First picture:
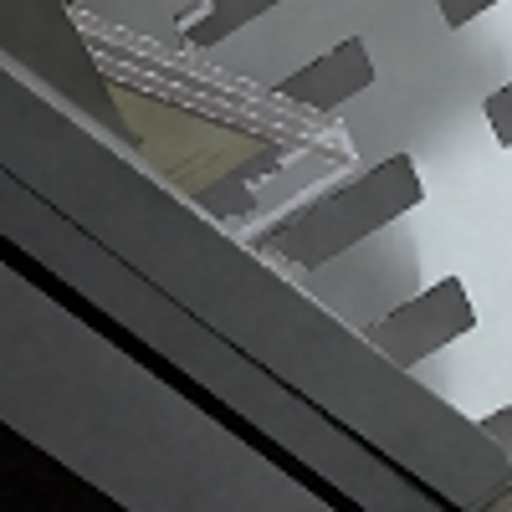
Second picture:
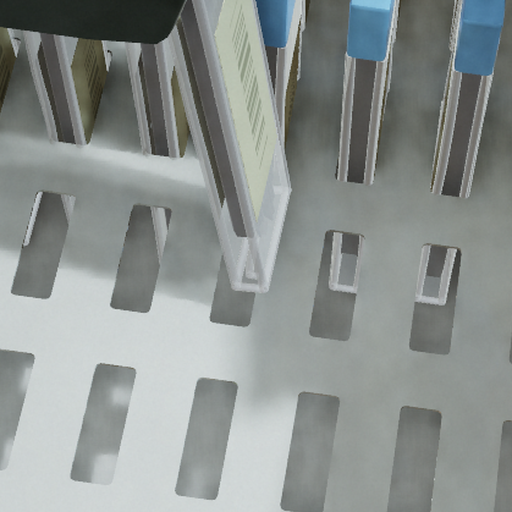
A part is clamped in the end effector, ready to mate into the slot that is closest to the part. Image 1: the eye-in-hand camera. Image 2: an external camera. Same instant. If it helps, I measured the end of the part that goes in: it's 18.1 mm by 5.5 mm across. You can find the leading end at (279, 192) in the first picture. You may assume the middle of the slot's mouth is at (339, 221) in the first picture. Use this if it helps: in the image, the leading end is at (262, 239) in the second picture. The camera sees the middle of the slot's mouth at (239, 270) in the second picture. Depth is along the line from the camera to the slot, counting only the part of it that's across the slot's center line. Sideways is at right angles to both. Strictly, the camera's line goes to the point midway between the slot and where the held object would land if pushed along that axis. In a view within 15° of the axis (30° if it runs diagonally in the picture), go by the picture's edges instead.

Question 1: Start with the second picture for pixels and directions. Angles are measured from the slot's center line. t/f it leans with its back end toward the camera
false
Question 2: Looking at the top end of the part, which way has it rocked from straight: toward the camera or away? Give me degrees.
Away from the camera, 4.4°
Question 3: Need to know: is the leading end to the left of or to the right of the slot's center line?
right
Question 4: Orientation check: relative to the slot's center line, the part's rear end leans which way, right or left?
left
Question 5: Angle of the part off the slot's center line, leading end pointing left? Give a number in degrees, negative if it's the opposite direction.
-6.8
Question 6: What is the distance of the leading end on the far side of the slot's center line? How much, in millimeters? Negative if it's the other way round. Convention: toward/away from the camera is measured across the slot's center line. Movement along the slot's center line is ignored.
+1.9
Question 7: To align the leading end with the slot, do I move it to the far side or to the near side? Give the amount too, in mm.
1.9 mm to the near side
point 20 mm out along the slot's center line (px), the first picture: (225, 150)
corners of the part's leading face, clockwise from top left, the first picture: (194, 216), (346, 118), (367, 167), (213, 265)
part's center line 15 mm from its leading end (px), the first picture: (192, 160)
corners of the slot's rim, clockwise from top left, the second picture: (229, 215), (269, 220), (249, 328), (207, 322)
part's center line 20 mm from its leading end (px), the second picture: (242, 151)
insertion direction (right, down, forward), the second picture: [-0.05, 0.45, 0.89]
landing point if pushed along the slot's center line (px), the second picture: (262, 258)
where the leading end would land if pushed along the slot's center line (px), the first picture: (308, 209)
